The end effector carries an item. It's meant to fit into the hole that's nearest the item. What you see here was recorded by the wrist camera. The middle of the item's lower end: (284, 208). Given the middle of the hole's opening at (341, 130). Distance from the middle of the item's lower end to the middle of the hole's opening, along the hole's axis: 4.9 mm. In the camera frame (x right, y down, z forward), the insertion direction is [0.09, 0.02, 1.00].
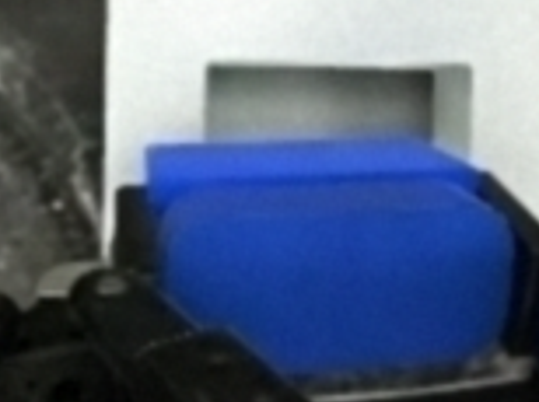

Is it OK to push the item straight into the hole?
No. Tilt the item's tail end 5 degrees left and 7 degrees up in the image, pivoting on its leading end. Turn it 2 degrees clockwise, as seen from its tail end. Shift the item 13.8 mm right and 17.6 mm up in the image. Then guide it straight in.
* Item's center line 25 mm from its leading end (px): (306, 238)
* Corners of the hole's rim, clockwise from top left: (205, 58), (472, 63), (468, 199), (202, 197)
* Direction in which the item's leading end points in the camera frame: [0.00, -0.10, 1.00]
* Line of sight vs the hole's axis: 10 degrees
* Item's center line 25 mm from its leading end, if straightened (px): (295, 224)
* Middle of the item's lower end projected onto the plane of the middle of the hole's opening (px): (282, 205)
